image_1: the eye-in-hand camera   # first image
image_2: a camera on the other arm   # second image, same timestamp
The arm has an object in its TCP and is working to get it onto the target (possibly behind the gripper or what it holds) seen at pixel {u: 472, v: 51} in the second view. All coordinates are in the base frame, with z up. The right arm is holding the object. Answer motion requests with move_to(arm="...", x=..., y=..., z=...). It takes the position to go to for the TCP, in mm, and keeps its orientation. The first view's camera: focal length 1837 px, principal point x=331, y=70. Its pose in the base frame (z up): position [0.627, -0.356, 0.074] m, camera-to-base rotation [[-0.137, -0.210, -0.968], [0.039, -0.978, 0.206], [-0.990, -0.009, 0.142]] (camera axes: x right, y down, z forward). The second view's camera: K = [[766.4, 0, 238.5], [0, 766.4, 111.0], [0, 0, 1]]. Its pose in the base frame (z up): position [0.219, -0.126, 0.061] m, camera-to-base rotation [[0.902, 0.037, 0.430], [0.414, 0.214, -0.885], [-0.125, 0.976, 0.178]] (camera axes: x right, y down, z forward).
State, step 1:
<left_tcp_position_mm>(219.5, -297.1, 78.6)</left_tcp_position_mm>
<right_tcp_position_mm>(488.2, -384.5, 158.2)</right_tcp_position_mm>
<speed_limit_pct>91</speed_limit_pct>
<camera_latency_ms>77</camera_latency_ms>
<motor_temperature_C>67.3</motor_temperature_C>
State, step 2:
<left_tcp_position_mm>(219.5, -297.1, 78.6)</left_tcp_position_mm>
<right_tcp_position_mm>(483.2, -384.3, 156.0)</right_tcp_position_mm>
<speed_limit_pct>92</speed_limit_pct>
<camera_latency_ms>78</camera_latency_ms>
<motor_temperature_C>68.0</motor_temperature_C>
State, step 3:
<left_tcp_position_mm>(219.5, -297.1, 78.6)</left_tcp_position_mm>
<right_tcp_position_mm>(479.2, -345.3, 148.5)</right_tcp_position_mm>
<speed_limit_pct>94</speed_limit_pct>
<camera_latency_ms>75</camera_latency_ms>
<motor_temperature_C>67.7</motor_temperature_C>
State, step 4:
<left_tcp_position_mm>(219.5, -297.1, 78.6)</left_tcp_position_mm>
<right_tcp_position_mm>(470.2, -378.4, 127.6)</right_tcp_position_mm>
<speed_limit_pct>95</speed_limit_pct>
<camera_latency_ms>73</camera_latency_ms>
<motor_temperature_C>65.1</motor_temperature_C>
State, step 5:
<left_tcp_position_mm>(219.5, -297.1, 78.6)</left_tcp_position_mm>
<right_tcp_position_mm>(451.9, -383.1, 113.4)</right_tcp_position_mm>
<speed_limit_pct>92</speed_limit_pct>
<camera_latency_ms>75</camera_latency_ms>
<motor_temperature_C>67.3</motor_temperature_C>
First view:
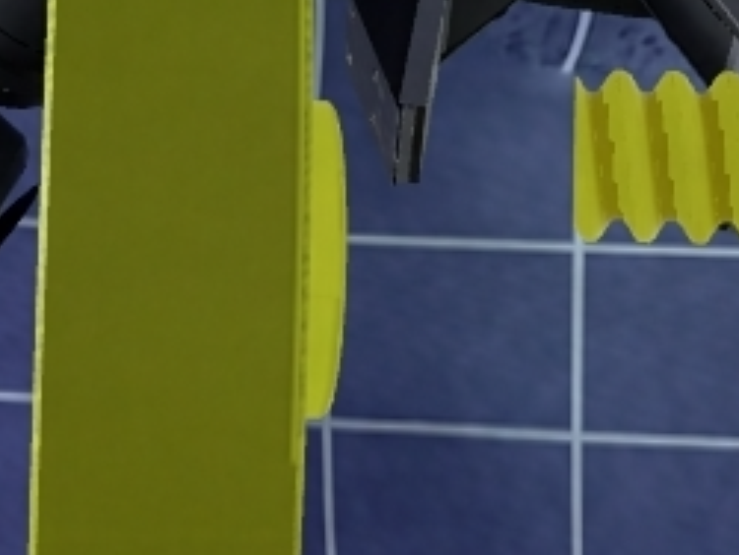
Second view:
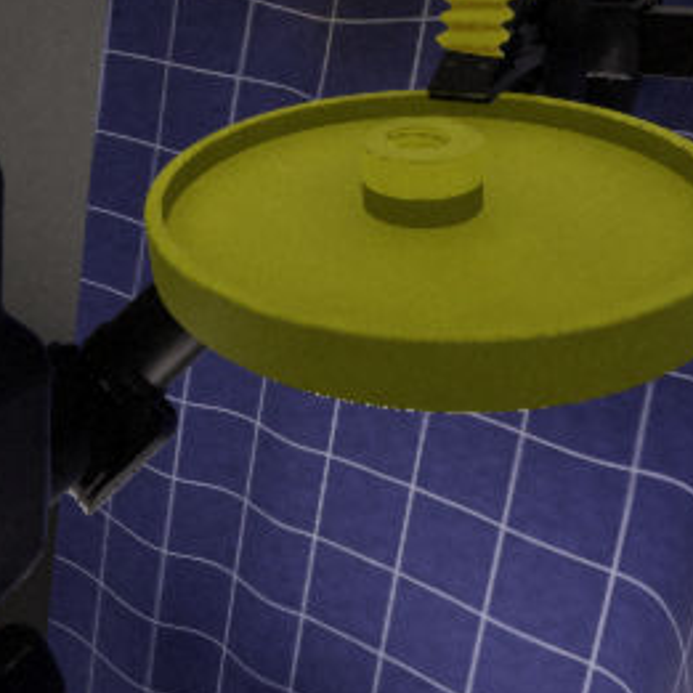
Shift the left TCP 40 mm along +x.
move_to(arm="left", x=259.5, y=-297.1, z=78.6)
